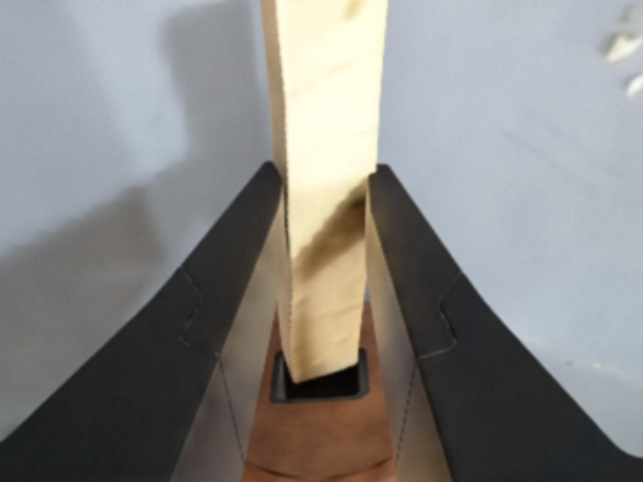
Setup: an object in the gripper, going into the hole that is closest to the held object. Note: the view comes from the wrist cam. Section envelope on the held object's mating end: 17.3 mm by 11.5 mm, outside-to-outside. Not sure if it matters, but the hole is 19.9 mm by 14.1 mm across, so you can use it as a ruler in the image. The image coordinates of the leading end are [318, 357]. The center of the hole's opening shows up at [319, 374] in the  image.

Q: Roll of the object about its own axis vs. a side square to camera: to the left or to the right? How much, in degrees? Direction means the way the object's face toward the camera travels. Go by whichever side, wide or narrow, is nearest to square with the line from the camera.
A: Right, 19°
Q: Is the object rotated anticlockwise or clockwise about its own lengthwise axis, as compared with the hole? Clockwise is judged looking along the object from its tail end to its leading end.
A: Anticlockwise
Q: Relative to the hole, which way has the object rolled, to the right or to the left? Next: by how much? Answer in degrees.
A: Right, 18°
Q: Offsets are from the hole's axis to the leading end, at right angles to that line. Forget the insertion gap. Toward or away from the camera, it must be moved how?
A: Toward the camera
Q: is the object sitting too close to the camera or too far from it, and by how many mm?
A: too far from the camera, 1 mm
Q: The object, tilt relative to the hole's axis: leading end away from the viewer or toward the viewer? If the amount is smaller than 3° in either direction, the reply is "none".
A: Away
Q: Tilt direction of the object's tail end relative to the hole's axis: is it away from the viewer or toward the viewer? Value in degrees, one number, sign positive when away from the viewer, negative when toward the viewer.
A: -9
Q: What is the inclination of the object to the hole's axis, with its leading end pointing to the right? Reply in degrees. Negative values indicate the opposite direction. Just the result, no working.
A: -1
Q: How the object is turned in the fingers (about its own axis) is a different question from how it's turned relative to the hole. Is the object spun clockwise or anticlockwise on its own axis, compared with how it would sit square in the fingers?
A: Anticlockwise
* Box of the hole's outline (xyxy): [277, 351, 362, 399]
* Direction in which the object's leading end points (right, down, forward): [-0.03, 0.71, 0.70]
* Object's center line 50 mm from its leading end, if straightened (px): [310, 180]
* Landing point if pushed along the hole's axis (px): [319, 372]
